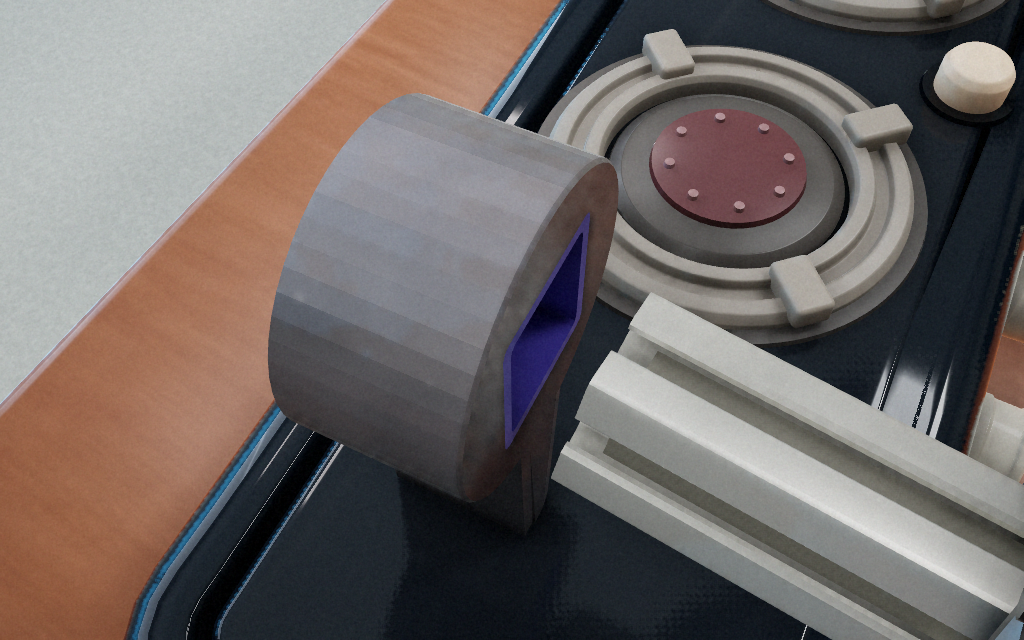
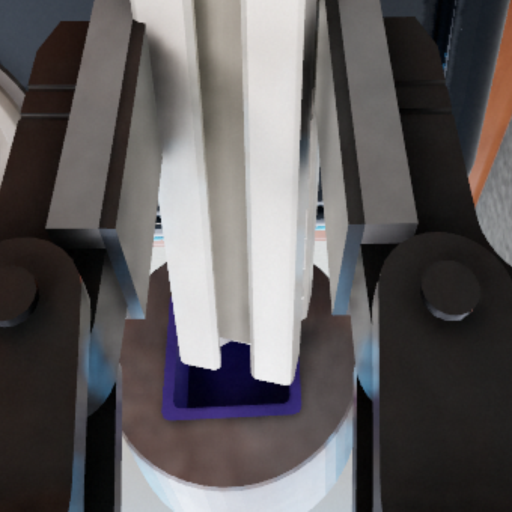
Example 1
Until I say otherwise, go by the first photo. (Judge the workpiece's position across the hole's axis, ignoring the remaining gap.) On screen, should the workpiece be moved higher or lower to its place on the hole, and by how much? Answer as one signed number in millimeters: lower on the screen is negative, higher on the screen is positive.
+3.7 mm

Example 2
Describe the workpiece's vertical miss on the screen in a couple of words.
Too far down

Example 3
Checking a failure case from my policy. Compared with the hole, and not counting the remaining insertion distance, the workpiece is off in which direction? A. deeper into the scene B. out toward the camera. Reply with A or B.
B

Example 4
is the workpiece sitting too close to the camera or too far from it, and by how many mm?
too close to the camera, 1.9 mm

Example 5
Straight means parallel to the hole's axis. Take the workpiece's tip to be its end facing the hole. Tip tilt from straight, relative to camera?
3.1° toward the camera.

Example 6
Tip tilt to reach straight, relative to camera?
3.1° away from the camera.

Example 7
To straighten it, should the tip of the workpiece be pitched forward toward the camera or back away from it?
The tip should be pitched back away from the camera.

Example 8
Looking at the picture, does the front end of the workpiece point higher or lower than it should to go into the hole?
higher

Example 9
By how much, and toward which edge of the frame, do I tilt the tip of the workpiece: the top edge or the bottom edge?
6.1° toward the bottom edge
